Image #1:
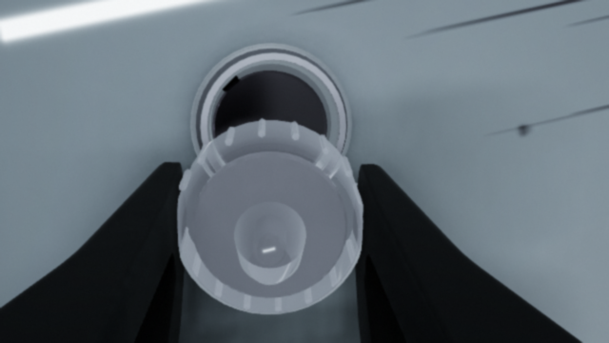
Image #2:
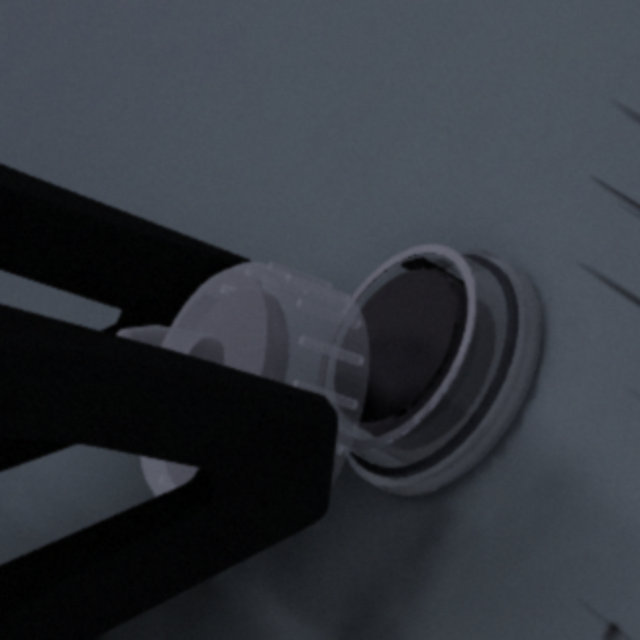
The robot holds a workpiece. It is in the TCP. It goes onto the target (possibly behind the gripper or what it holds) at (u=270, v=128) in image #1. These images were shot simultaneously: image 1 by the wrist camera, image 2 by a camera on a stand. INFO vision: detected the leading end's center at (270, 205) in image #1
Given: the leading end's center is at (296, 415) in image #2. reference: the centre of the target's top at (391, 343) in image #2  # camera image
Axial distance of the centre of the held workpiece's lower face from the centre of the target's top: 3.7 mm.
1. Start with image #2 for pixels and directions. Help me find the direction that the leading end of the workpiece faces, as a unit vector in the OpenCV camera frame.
[0.84, 0.32, 0.43]

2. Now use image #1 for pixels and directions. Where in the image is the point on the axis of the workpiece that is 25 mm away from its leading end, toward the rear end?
(270, 270)

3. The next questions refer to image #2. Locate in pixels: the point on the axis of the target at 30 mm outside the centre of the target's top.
(197, 230)

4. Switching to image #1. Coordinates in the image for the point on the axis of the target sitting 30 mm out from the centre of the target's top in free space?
(283, 141)

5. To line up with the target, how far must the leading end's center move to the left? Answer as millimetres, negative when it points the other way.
-0.2

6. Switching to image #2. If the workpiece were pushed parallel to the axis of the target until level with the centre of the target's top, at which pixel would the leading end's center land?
(319, 429)

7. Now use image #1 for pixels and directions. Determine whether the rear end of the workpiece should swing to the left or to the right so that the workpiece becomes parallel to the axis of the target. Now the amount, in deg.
Right, 3.4 degrees

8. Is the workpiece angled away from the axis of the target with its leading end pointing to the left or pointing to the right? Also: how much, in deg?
Right, 3.4 degrees

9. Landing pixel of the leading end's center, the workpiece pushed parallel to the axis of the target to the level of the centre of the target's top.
(269, 202)

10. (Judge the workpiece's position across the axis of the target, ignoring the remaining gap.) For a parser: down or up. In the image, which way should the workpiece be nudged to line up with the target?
up

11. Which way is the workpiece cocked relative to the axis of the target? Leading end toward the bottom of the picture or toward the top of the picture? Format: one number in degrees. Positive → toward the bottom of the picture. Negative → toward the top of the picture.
-10.7
